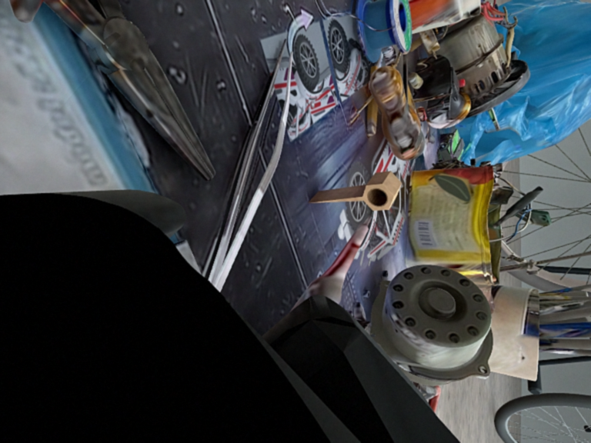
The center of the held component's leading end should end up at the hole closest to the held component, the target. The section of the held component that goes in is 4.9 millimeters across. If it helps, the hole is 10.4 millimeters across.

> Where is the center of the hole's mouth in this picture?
(377, 197)
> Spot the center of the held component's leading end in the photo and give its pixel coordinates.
(370, 216)
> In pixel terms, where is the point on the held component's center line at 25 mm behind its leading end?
(354, 244)
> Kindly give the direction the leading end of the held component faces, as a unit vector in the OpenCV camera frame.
[0.45, -0.52, 0.73]
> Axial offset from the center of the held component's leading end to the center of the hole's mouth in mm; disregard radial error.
21 mm
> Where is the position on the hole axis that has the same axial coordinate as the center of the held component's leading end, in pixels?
(365, 216)
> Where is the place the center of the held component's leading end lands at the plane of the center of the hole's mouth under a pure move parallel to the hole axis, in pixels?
(382, 197)
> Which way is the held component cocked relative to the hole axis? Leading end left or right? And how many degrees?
0.8° left
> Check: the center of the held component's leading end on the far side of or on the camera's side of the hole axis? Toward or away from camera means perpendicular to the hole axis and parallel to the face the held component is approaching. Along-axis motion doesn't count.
camera's side
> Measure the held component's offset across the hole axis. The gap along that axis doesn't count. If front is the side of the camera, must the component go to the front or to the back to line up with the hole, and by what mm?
To the back, 2 mm.
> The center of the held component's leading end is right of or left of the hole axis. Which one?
right
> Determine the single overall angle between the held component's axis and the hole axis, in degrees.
0.9
